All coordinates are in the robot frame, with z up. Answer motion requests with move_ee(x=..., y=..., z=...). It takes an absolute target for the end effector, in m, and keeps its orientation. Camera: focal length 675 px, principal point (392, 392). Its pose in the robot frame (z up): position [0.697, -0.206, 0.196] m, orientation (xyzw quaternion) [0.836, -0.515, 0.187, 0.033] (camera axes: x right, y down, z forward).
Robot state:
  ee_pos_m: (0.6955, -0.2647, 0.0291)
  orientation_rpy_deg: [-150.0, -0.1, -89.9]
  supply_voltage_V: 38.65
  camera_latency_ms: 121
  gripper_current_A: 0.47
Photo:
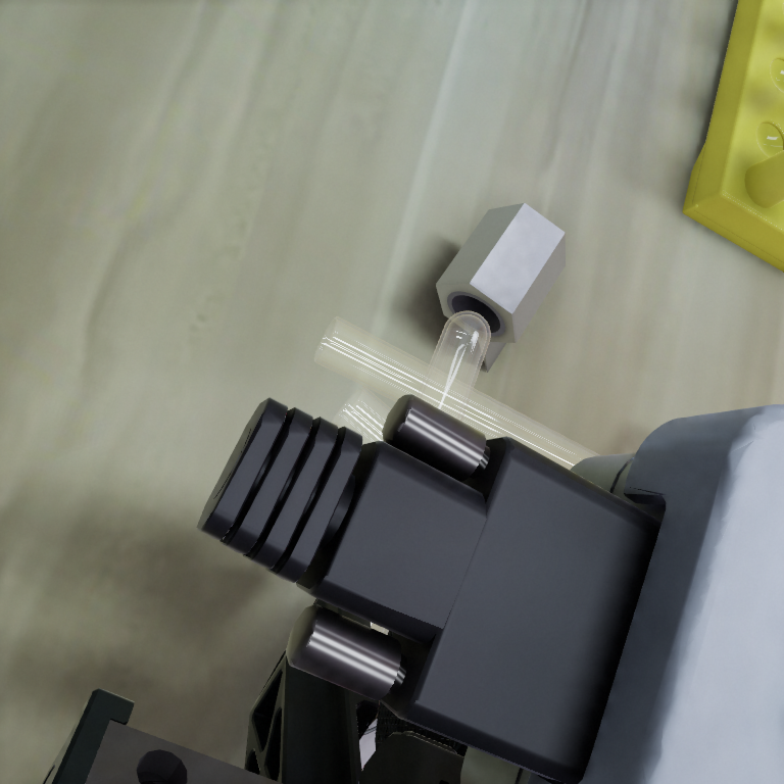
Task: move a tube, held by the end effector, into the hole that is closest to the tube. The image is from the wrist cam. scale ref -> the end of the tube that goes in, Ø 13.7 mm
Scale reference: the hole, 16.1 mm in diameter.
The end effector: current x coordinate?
0.6955
